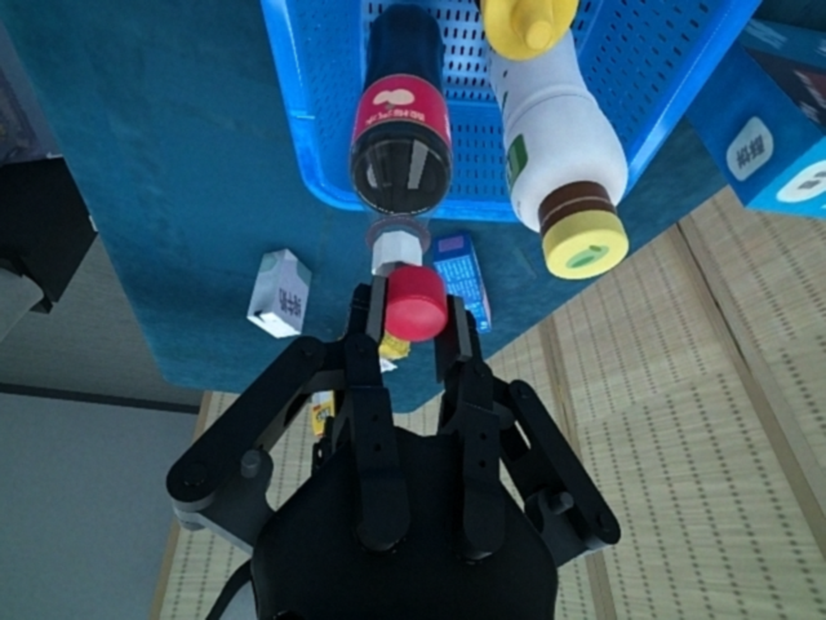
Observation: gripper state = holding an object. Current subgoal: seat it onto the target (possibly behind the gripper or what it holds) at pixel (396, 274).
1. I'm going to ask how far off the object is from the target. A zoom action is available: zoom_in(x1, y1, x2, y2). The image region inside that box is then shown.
zoom_in(360, 230, 500, 370)
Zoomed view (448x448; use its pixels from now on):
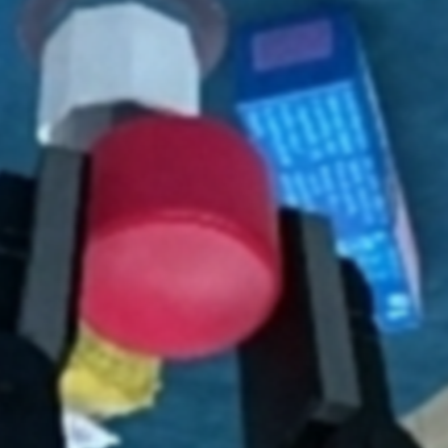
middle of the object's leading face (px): [172, 194]
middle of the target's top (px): [118, 143]
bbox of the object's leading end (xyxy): [71, 114, 274, 265]
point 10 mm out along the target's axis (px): [116, 197]
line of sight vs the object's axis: 42°
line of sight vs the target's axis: 53°
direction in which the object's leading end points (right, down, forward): [0.00, -0.70, 0.71]
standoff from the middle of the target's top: 9.8 mm
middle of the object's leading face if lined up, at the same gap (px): [116, 195]
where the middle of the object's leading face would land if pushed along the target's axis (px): [173, 141]
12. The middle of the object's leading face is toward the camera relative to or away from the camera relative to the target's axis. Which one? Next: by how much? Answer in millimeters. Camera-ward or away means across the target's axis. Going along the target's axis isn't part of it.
0.8 mm toward
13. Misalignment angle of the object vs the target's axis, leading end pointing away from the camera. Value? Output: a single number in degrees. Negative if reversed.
14
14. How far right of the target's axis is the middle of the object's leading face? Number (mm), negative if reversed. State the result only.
8.4
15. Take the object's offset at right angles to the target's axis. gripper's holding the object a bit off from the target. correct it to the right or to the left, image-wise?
to the left
